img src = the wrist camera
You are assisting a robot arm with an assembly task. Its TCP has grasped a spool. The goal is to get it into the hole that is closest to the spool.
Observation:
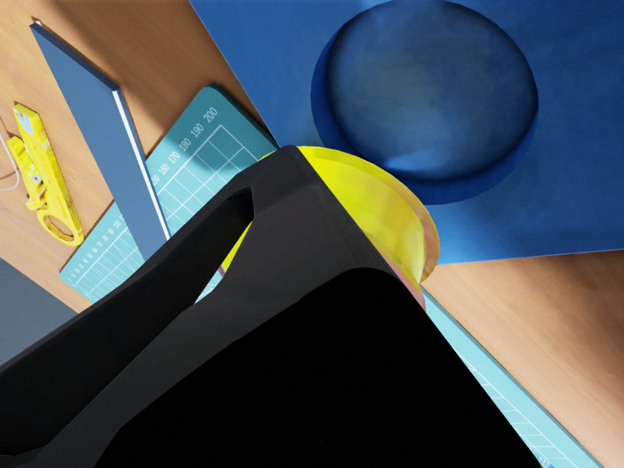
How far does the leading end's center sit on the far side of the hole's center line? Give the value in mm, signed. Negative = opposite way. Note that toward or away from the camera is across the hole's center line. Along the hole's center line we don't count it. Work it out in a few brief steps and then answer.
Leading end at [335, 229], hole at [413, 117]
Gap along the axis ≈ 21.1 mm
Pushed straight in, it lands at [362, 176]
Its miss has a component of 74.7 px away from the camera
Scale that way ≈ 3.33 px/mm
Offset = 74.7 / 3.33 = 22.4 mm
So: 22.4
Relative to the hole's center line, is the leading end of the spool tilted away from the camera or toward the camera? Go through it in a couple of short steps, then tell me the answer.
If it were straight, the spool would be seen about 49° from end-on
It's seen about 53° from end-on
Its tail end leans 53 - 49 = 4° away from the camera, so its leading end points toward the camera
So: toward
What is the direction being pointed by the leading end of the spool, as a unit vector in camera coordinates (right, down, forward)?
[0.38, -0.72, 0.57]
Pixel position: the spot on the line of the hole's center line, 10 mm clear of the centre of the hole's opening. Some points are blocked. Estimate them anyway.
[403, 141]
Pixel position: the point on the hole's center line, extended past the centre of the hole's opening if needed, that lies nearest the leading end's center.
[389, 172]
